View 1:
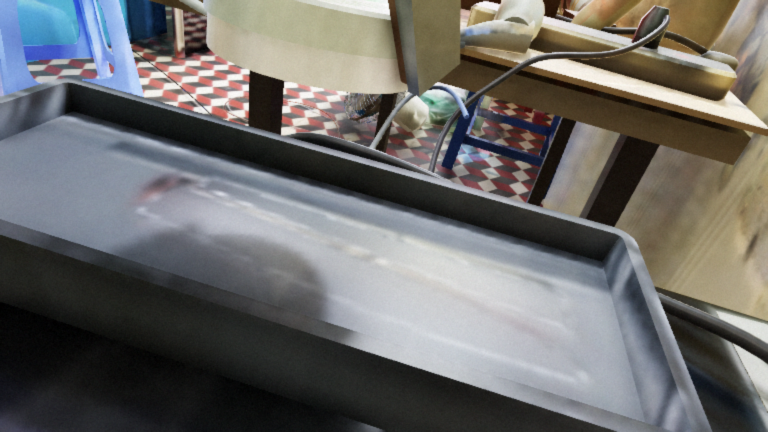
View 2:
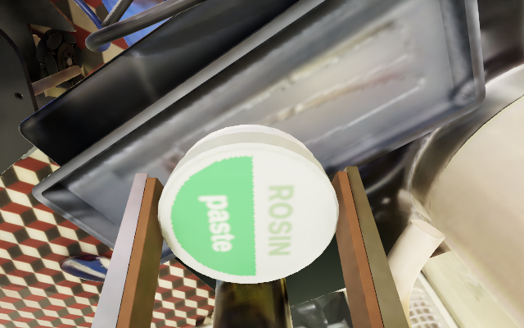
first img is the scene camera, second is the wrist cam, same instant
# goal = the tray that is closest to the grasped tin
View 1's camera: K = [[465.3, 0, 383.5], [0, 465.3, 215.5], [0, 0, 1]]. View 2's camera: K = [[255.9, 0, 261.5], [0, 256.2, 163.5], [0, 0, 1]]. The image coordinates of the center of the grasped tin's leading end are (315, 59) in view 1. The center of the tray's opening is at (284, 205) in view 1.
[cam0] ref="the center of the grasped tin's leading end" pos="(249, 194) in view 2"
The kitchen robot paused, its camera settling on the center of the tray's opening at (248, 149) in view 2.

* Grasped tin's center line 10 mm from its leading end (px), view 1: (320, 22)
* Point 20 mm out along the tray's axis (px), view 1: (288, 151)
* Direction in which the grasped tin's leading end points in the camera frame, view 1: [-0.21, 0.85, 0.48]
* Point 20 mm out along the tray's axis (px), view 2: (248, 169)
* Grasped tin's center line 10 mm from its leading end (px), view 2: (249, 210)
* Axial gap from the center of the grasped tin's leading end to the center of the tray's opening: 47.9 mm
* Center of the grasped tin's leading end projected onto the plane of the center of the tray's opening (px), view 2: (247, 138)
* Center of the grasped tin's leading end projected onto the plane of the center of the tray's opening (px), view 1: (301, 200)
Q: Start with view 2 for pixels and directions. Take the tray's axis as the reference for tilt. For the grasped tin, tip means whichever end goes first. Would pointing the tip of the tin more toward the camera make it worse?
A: No
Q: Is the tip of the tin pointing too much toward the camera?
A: No
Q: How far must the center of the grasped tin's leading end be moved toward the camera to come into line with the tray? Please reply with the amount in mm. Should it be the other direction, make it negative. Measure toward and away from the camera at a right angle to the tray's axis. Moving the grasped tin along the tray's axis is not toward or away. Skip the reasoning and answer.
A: -7.2
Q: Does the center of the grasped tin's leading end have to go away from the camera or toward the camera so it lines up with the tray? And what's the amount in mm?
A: Away, 7.2 mm
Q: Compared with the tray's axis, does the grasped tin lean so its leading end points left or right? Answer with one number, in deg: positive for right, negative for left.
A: 1
